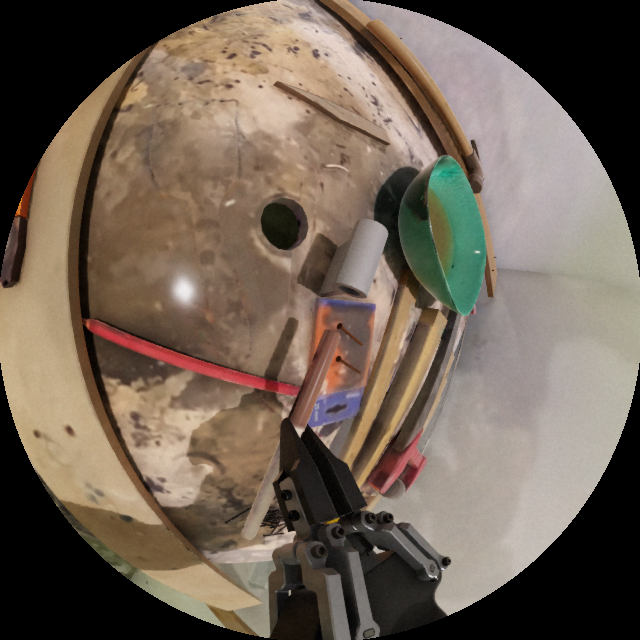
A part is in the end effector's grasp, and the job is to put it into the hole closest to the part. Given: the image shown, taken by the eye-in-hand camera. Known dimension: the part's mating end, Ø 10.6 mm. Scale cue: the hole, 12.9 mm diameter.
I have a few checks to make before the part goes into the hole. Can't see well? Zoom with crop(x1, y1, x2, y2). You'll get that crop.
crop(270, 270, 420, 420)
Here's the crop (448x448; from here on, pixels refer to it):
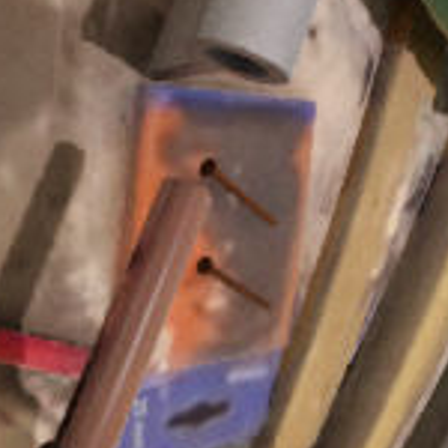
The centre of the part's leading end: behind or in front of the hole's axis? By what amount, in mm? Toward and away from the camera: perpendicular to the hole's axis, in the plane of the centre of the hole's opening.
Hard to tell from this view: somewhere between 3.0 mm in front and 7.0 mm behind. I'd look again from closer, or from another side.
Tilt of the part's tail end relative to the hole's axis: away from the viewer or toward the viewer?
toward
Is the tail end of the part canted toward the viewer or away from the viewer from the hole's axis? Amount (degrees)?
4° toward
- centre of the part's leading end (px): (189, 183)
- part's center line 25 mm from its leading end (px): (139, 310)
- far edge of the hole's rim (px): (233, 70)
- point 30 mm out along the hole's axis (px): (180, 211)
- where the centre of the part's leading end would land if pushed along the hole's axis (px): (235, 61)
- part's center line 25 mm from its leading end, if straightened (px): (139, 309)
